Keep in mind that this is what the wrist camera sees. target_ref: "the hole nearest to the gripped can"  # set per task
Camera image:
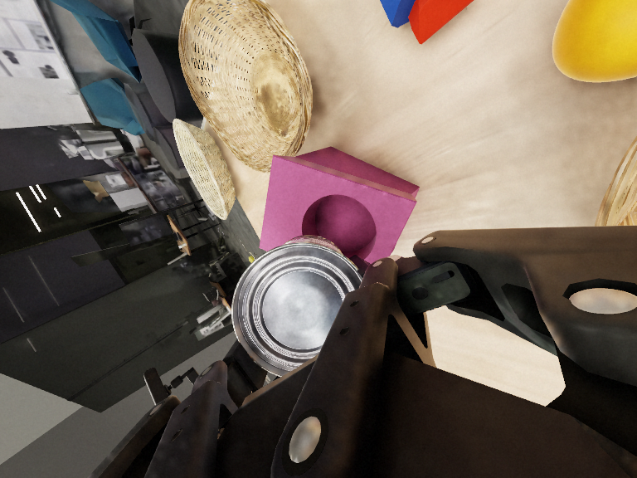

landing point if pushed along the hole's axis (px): [319, 258]
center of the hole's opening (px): [336, 233]
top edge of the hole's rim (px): [338, 194]
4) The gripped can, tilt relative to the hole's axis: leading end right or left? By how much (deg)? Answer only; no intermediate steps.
19 degrees left
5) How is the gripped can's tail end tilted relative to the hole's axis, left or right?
right
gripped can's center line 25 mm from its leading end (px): [307, 281]
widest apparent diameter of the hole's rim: 76 px
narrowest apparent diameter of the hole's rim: 70 px
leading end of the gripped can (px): [309, 273]
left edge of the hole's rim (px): [301, 229]
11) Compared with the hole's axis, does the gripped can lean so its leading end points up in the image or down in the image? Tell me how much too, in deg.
17 degrees down
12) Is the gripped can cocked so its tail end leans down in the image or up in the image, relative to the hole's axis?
up
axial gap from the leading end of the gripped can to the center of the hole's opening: 29.2 mm
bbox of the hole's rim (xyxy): [301, 194, 376, 267]
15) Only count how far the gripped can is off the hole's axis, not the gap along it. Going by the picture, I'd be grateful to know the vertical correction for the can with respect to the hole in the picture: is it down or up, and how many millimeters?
Up, 28.7 mm
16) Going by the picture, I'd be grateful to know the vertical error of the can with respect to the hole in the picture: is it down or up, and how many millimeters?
Down, 28.7 mm
